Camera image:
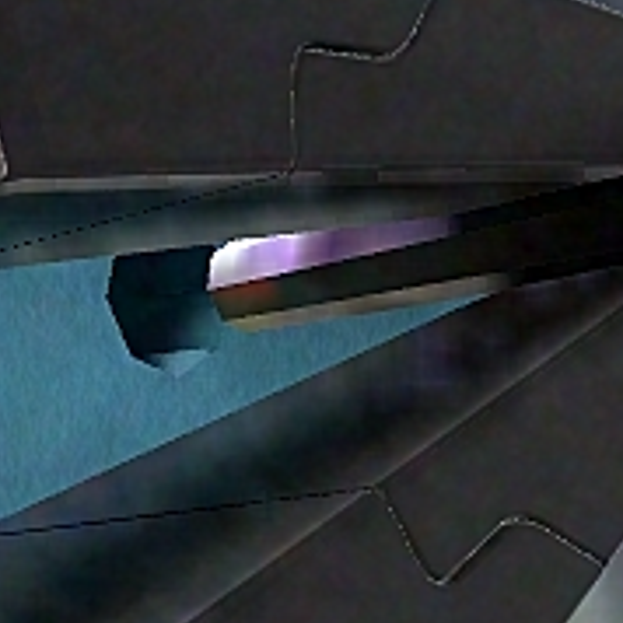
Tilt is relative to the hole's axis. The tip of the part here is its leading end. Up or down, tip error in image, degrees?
Down 3.5°
